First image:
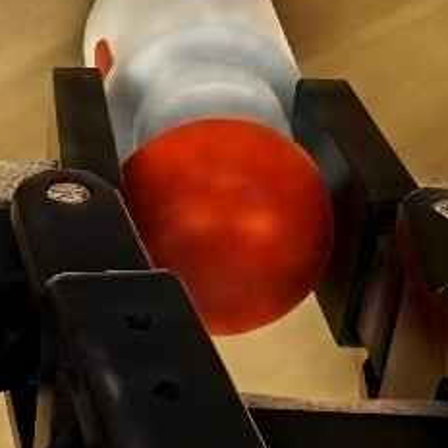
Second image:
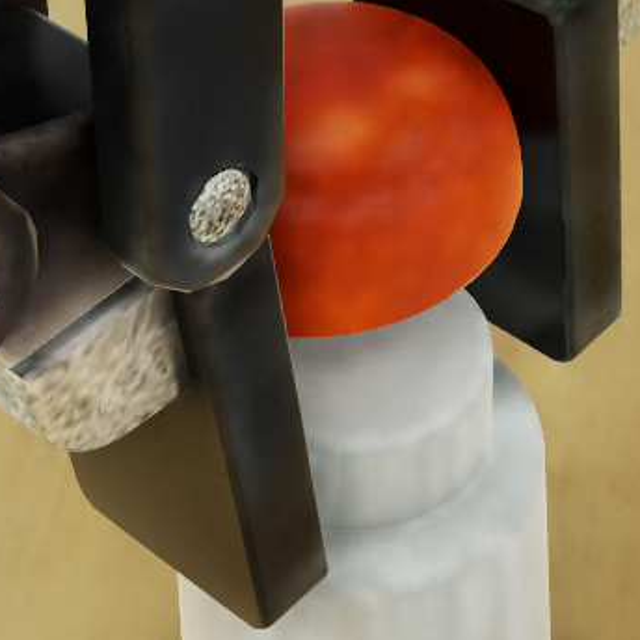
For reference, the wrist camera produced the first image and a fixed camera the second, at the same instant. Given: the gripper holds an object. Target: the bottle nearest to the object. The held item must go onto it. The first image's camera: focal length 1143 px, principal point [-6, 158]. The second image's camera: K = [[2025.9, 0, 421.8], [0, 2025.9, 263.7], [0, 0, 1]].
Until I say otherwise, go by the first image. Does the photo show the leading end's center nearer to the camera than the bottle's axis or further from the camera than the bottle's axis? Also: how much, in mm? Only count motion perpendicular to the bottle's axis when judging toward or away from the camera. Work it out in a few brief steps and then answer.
The first image: leading end at [212, 217], bottle at [215, 157]
The second image: leading end at [325, 199], bottle at [352, 341]
Let g be the gap along the axis, d the offset away from the first image's camera, and s the offset to the right in the first image
s ≈ -2.6 mm
In the first image it looks 7.6 mm out along the axis: 0.43 g + 0.9 d + 0.02 s = 7.6
In the second image it looks 10.7 mm out along the axis: 0.7 g + 0.3 d - 0.65 s = 10.7
Solving: g = 11.6 mm, d = 3.0 mm
Answer: Further, 3.0 mm

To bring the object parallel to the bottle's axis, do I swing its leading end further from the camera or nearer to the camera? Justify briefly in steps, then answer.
If it were straight, the object would be seen about 28° from end-on
It's seen about 32° from end-on
Its rear end leans 32 - 28 = 4° further from the camera, so its leading end points nearer to the camera
Answer: Further

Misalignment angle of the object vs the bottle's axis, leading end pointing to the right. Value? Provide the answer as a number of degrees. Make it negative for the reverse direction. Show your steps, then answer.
Leading end at [212, 217]
10 mm back along its center line: [225, 258]
If it were straight, that would be at [223, 254]
The difference has a component of 1.9 px to the right
At about 8.18 px/mm, that's 1.9 / 8.18 = 0.2 mm
Its rear end leans asin(0.2 / 10) = 1° that way, so its leading end points to the left
Answer: -1
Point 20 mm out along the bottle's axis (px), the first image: [236, 223]
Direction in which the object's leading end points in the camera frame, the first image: [0.01, -0.45, 0.89]
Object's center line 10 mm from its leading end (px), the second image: [311, 96]
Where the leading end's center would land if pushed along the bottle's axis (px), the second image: [331, 309]
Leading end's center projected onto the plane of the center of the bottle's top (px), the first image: [202, 179]
